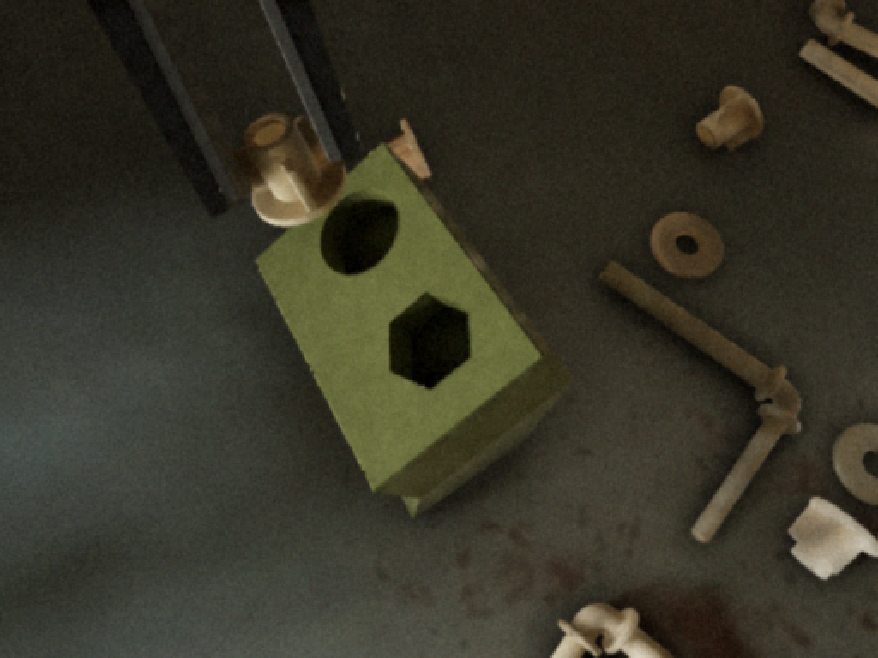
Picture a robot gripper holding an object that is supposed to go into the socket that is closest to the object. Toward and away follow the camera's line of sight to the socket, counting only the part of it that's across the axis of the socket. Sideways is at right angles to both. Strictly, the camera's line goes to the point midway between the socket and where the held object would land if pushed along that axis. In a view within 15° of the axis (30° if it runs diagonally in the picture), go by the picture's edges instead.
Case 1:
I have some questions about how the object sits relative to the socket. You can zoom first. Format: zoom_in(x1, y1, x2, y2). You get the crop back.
zoom_in(170, 80, 410, 320)
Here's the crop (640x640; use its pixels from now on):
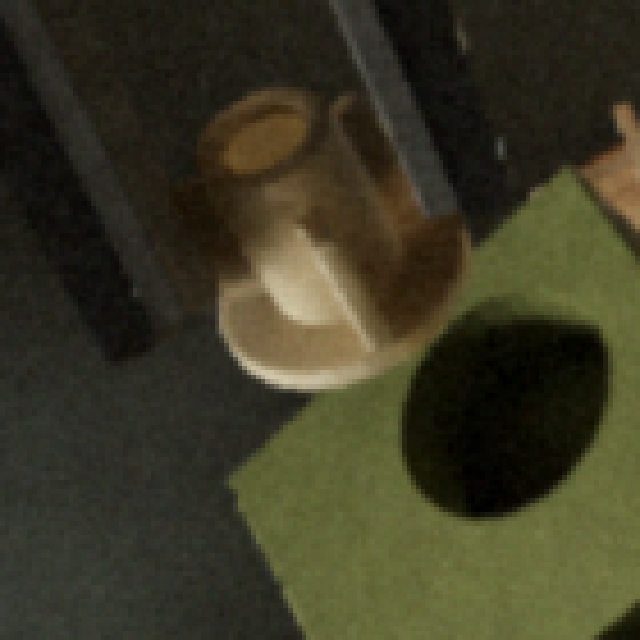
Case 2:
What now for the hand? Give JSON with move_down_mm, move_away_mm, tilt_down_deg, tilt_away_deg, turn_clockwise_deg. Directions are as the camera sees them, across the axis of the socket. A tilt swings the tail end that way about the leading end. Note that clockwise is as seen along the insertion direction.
{"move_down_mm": 0.1, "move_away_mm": -3.6, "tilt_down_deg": 19, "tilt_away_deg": 0, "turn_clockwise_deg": 0}
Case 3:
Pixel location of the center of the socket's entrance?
(502, 402)
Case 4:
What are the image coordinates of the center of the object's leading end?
(350, 292)
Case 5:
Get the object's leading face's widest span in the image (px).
260
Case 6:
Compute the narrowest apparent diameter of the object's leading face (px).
171
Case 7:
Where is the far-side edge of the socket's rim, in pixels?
(428, 349)
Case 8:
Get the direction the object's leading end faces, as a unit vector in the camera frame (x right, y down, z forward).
[0.23, 0.53, 0.82]
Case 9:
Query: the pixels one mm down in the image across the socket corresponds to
9.9
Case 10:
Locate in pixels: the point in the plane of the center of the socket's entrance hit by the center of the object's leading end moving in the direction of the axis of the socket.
(481, 386)
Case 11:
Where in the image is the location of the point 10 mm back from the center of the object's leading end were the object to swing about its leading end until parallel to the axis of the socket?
(279, 240)
